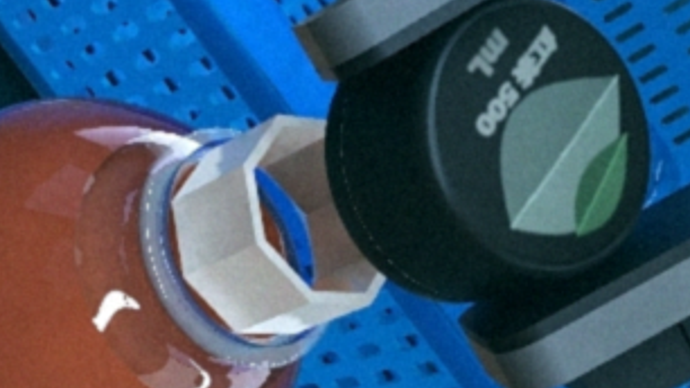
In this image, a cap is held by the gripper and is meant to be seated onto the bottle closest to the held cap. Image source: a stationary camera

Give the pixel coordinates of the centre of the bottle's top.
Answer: (324, 210)

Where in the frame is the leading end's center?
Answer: (441, 164)

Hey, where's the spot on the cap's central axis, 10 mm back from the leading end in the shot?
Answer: (499, 146)

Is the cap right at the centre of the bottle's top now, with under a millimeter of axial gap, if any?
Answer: no

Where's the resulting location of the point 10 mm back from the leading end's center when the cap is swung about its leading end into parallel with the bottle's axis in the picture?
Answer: (510, 133)

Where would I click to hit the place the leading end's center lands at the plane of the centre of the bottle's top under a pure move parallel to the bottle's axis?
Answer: (306, 226)

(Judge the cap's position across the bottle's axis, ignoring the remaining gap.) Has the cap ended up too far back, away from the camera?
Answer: No

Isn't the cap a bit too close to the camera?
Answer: Yes

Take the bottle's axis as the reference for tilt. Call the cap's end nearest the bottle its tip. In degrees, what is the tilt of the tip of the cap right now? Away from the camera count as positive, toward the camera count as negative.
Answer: +12.8°

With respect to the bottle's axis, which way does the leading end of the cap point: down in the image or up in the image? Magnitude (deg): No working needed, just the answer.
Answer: 3.9° up

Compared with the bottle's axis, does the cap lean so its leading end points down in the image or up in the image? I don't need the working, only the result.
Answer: up
